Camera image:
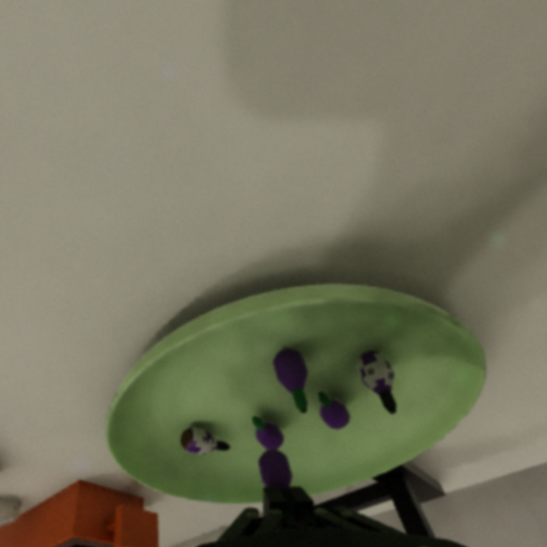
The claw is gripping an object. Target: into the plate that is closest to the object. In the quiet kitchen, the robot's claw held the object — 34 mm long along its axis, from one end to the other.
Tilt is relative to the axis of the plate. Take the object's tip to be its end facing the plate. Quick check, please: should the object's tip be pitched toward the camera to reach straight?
Yes

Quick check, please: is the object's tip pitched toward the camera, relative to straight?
No

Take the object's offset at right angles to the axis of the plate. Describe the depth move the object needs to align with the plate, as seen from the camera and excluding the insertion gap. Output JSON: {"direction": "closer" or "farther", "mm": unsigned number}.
{"direction": "farther", "mm": 3.4}

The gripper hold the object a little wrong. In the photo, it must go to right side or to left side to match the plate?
Right side

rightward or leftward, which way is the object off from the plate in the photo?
leftward

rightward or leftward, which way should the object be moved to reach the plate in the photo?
rightward
